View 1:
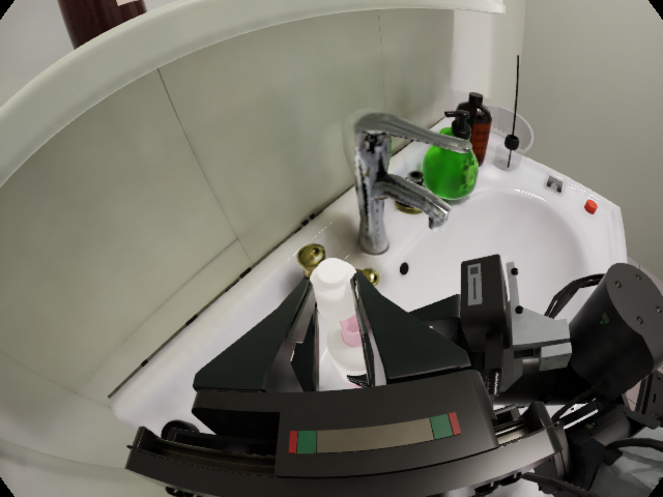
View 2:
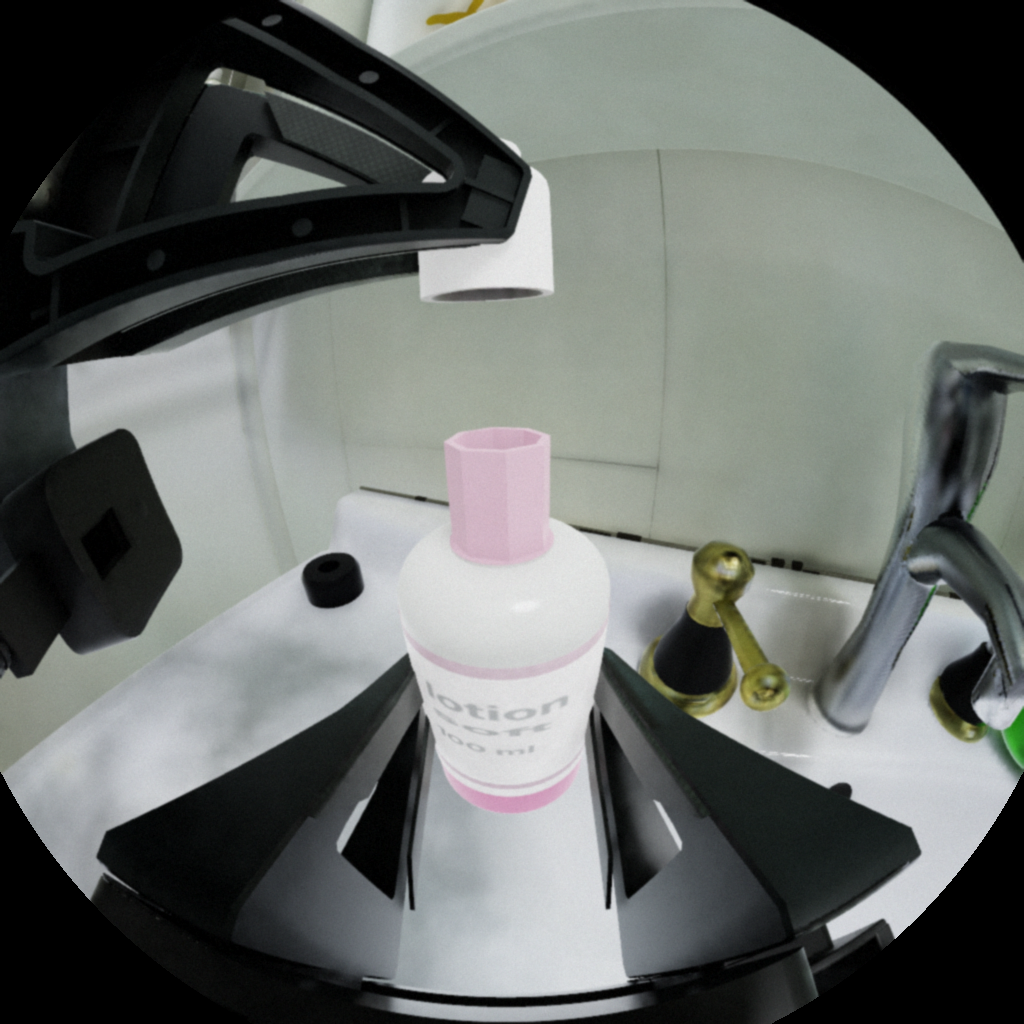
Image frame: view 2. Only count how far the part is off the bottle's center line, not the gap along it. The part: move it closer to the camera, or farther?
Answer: Closer

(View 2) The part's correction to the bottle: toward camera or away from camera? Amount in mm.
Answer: Toward camera, 6 mm.

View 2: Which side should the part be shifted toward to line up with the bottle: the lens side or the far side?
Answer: the lens side

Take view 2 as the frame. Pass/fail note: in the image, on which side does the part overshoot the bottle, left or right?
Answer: Left

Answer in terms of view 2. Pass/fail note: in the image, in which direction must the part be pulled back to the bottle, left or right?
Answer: Right
